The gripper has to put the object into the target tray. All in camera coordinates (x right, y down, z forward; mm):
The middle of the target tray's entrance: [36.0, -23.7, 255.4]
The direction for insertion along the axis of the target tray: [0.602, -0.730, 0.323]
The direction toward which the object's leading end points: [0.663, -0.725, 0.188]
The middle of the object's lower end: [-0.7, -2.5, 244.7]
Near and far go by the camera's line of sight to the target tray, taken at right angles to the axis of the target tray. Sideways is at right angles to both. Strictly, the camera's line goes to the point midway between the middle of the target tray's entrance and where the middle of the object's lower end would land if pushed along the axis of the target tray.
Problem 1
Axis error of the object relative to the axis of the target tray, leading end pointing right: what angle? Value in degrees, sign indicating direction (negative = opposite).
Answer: 3
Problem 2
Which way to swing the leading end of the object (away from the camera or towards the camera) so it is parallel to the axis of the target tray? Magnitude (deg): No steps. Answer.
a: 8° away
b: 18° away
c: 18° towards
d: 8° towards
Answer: a
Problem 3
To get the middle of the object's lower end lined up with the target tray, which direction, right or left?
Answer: right
